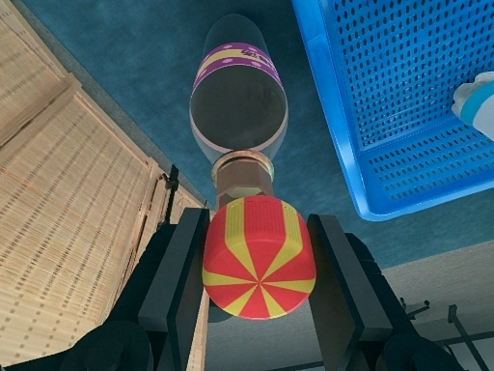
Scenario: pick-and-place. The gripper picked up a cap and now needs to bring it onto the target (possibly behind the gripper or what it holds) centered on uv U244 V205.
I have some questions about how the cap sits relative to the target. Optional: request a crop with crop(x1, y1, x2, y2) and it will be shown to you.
crop(80, 50, 370, 340)
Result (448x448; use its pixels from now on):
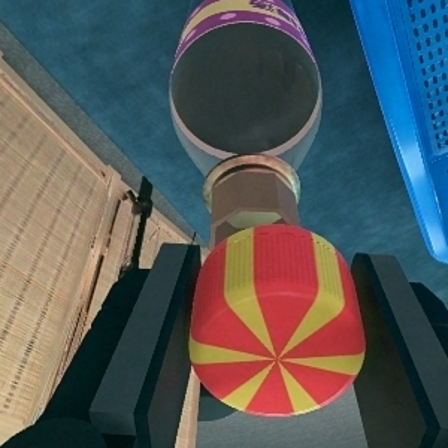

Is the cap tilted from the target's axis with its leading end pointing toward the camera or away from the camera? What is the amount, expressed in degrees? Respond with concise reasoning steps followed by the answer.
If it were straight, the cap would be seen about 56° from end-on
It's seen about 36° from end-on
Its tail end leans 56 - 36 = 20° toward the camera, so its leading end points away from the camera
Final answer: 20 deg away

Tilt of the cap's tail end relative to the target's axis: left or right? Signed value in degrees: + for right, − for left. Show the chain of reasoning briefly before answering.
Leading end at (274, 292)
10 mm back along its center line: (275, 326)
If it were straight, that would be at (278, 337)
The difference has a component of 2.3 px left
At about 5.43 px/mm, that's 2.3 / 5.43 = 0.4 mm
Its tail end leans asin(0.4 / 10) = 2° that way, so its leading end points right
Final answer: -2

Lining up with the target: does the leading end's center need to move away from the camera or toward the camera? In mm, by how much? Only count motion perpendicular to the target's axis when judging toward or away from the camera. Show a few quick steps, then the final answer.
Leading end at (274, 292), target at (254, 239)
Gap along the axis ≈ 26.2 mm
Pushed straight on, it lands at (265, 205)
Its miss has a component of 33.6 px toward the camera
Scale that way ≈ 2.63 px/mm
Offset = 33.6 / 2.63 = 12.8 mm
Final answer: 12.8 mm away
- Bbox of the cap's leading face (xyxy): [197, 223, 352, 351]
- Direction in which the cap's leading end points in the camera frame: [0.01, -0.41, 0.91]
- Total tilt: 20 deg
